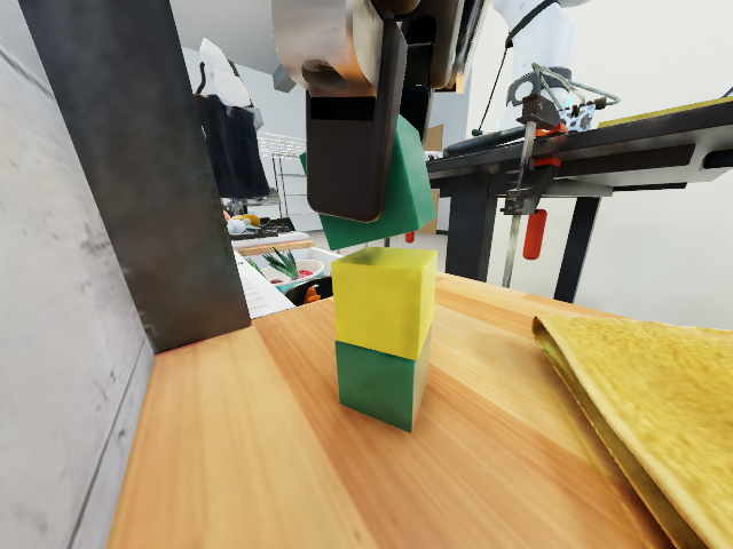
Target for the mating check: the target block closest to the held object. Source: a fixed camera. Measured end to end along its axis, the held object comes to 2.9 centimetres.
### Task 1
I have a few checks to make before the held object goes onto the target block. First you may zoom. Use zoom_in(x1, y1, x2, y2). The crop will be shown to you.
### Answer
zoom_in(290, 120, 510, 340)
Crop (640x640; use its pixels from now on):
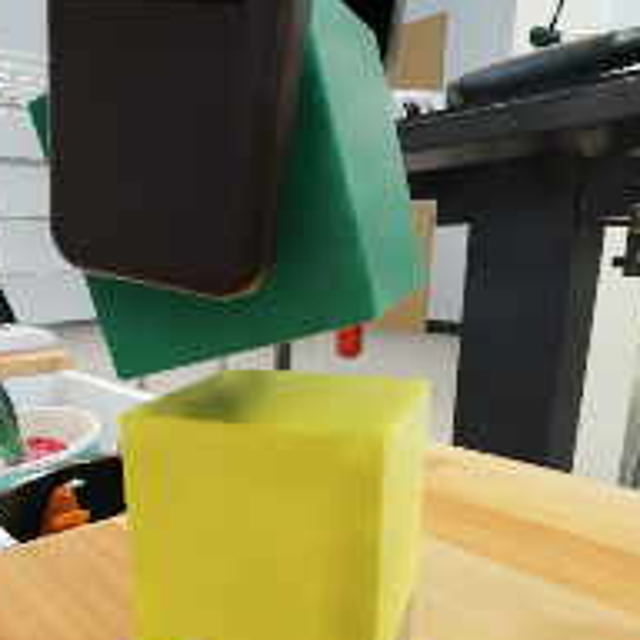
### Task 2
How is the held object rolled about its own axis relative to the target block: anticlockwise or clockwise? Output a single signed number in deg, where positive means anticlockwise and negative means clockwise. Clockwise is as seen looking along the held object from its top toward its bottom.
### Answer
-1
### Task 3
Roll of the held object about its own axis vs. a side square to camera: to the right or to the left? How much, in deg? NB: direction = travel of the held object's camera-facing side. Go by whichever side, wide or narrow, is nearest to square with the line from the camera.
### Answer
left, 22 deg
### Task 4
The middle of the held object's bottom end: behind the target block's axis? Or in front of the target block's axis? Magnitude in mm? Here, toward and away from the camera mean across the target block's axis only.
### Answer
behind, 0.7 mm
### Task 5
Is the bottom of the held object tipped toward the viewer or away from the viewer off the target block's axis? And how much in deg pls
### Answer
toward, 2 deg
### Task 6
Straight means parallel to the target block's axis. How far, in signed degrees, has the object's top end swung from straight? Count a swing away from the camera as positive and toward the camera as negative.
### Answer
+2°
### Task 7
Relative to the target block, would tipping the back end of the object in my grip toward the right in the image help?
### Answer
Yes
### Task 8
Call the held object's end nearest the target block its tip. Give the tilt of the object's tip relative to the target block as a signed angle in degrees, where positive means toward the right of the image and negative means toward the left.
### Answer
+15°
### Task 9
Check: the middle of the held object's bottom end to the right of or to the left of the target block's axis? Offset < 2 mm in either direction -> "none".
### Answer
none
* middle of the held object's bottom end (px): x=283, y=329
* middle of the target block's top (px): x=287, y=393
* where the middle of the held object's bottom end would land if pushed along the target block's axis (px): x=283, y=392
